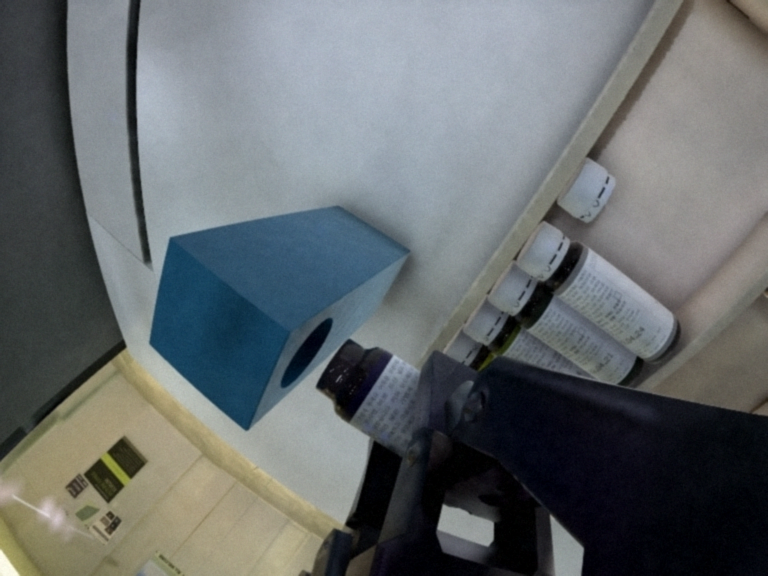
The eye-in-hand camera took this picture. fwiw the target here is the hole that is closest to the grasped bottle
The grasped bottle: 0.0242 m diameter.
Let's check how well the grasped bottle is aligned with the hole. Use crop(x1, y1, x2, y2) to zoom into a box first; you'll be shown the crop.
crop(200, 230, 420, 450)
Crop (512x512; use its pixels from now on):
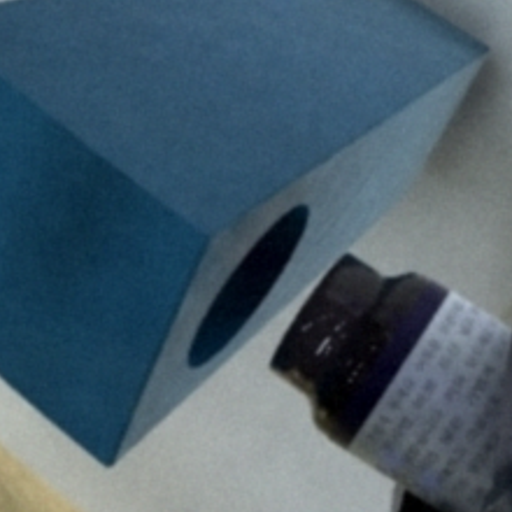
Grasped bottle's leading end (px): (309, 312)
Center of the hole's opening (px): (250, 287)
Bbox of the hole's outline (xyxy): [187, 204, 309, 368]
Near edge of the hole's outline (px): (230, 274)
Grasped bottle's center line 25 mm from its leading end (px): (476, 419)
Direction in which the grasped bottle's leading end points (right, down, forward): [-0.84, -0.53, 0.11]
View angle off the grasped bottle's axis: 83°
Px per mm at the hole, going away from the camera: 1.5
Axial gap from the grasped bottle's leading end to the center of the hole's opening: 10.2 mm
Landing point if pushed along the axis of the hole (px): (245, 266)
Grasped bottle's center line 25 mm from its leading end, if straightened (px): (473, 423)
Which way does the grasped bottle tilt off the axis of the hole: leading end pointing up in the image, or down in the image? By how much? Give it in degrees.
Down, 1°
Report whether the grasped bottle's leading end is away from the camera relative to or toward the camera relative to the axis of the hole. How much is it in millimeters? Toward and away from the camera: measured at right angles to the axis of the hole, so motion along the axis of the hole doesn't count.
Toward, 10.0 mm
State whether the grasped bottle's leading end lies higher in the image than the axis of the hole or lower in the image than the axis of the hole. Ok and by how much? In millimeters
Higher, 1.9 mm
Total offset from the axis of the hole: 10.2 mm
